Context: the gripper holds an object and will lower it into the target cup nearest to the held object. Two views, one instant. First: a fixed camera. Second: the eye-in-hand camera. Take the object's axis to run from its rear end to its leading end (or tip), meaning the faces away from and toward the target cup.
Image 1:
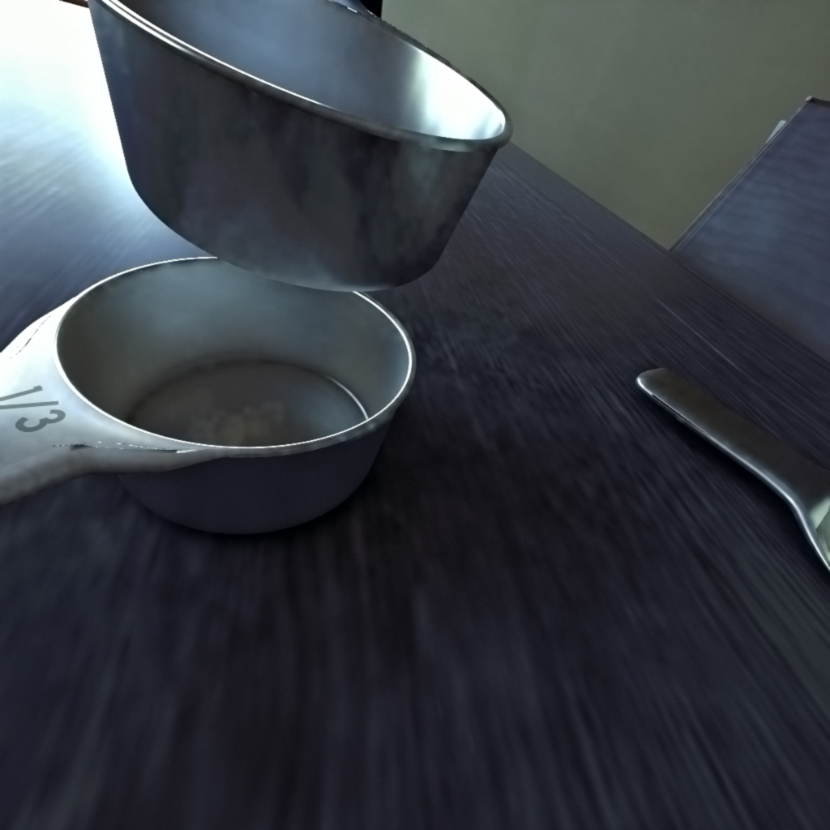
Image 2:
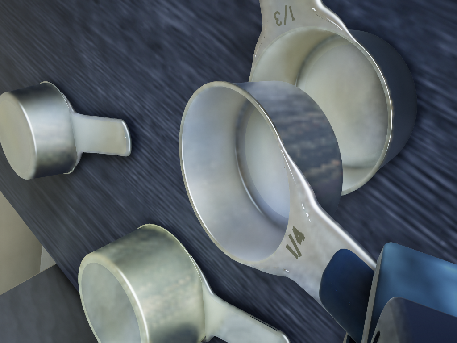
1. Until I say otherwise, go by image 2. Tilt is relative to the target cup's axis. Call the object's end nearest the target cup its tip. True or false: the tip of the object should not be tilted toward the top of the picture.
False

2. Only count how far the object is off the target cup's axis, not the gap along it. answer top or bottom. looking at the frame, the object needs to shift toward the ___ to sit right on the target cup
top

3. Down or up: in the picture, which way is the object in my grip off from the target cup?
down

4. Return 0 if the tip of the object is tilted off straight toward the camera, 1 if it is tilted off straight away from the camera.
0
